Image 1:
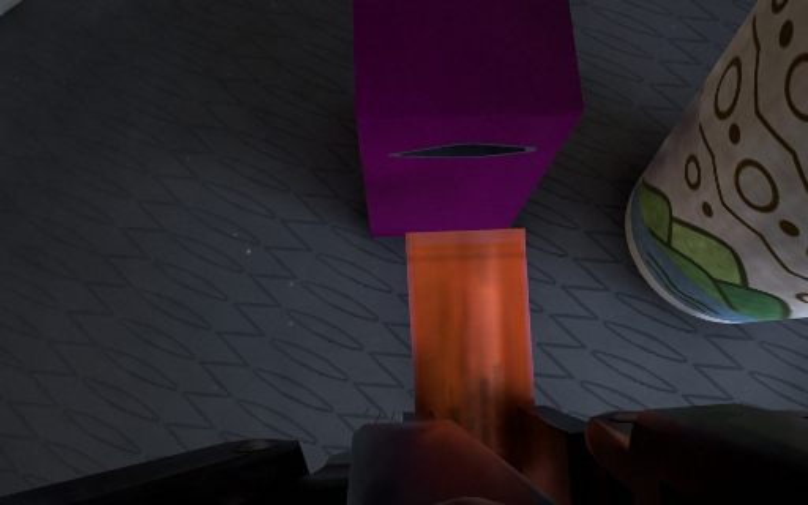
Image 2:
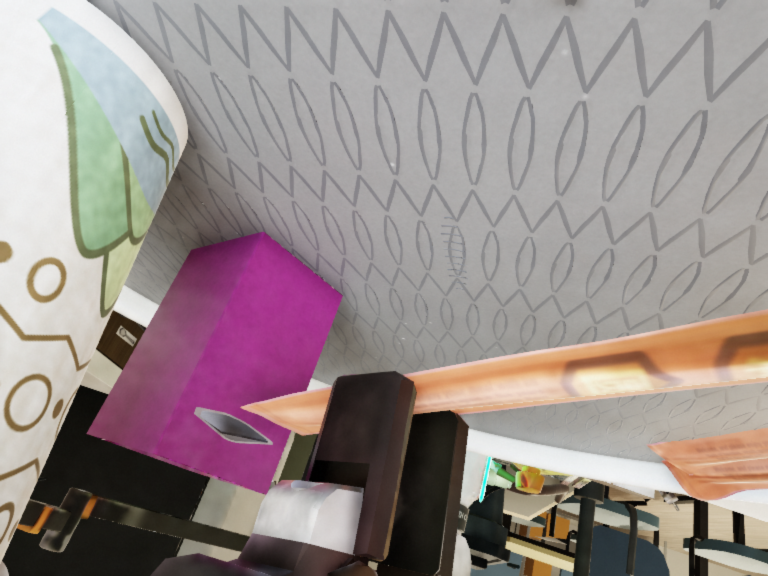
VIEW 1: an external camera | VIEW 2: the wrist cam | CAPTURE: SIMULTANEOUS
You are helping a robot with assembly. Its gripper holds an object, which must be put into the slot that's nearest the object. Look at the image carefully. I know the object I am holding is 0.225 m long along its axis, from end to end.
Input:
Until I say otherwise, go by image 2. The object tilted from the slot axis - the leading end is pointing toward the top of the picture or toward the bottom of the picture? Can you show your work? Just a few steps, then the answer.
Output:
Leading end at [272, 421]
50 mm back along its center line: [406, 402]
If it were straight, that would be at [398, 441]
The difference has a component of 40.2 px toward the top of the picture
At about 4.18 px/mm, that's 40.2 / 4.18 = 9.6 mm
Its back end leans asin(9.6 / 50) = 11° that way, so its leading end points toward the bottom of the picture
=> Down
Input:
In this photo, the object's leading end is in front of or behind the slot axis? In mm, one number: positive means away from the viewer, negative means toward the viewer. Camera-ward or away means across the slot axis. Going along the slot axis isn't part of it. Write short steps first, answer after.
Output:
Image 2: leading end at [272, 421], slot at [235, 430]
Image 1: leading end at [465, 230], slot at [462, 150]
Let g be the gap along the axis, d the offset away from image 2's camera, and s the offset downward in image 2
s ≈ -4.5 mm
In image 2 it looks 10.1 mm out along the axis: 0.56 g + 0.83 d + 0.02 s = 10.1
In image 1 it looks 17.1 mm out along the axis: 0.91 g + 0.03 d - 0.41 s = 17.1
Solving: g = 16.7 mm, d = 1.0 mm
=> 1.0
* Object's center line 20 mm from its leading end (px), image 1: [469, 322]
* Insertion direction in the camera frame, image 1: [-0.05, -0.97, 0.26]
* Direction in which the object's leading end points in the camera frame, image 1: [-0.05, -1.00, 0.06]
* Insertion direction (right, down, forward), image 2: [-0.76, 0.08, 0.65]
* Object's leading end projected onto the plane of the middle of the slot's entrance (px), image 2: [241, 416]
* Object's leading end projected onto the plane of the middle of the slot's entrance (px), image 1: [459, 159]
